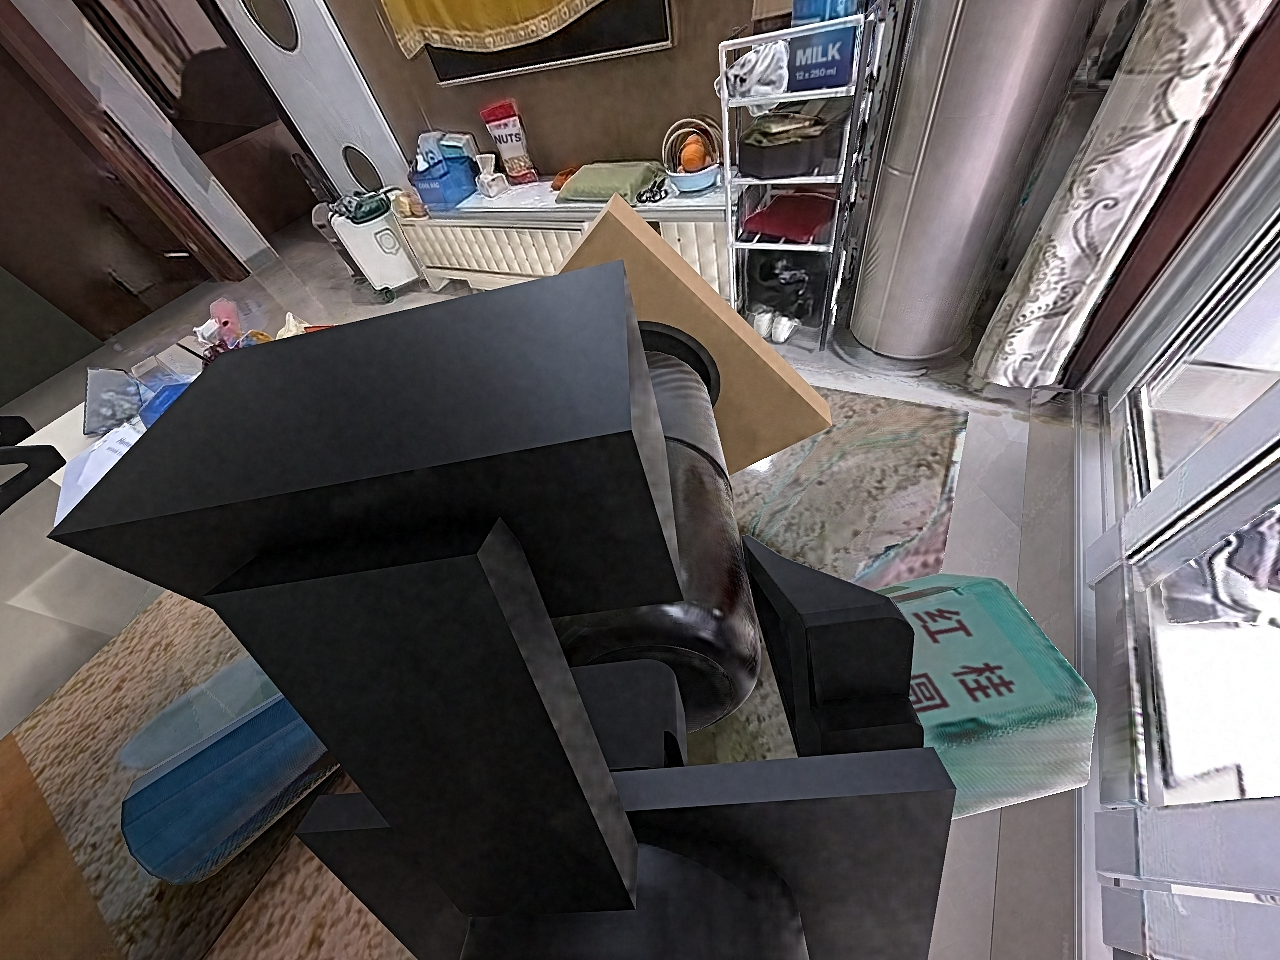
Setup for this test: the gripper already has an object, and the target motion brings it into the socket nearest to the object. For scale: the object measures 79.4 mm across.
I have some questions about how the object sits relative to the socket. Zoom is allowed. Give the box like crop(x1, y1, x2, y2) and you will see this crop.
crop(310, 310, 870, 870)
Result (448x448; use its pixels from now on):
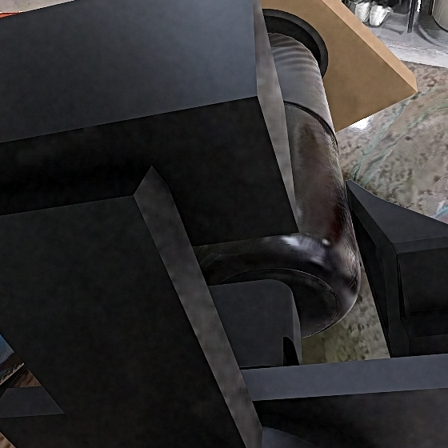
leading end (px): x=269, y=83
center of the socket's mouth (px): x=269, y=59
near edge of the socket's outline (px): x=277, y=16
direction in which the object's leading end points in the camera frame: [0.01, -0.58, 0.82]
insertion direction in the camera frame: [0.14, -0.80, 0.59]
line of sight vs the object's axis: 27°
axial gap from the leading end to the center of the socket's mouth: 27.8 mm
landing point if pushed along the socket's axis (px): x=273, y=59
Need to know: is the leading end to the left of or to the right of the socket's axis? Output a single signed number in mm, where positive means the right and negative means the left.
3.1
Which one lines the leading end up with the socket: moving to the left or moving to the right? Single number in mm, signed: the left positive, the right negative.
3.1
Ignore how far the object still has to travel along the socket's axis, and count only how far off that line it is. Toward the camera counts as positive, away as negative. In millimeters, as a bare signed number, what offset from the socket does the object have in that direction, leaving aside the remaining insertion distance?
1.7
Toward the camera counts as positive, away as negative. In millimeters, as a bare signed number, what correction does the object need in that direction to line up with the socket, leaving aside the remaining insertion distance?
-1.7
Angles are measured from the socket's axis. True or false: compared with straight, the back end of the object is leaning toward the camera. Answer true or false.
true
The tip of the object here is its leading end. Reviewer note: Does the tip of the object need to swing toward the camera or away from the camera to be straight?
The tip needs to swing 19° toward the camera.
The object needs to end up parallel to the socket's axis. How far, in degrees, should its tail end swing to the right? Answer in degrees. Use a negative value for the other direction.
-5
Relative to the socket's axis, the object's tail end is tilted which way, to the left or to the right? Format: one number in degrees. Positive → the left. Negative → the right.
-5
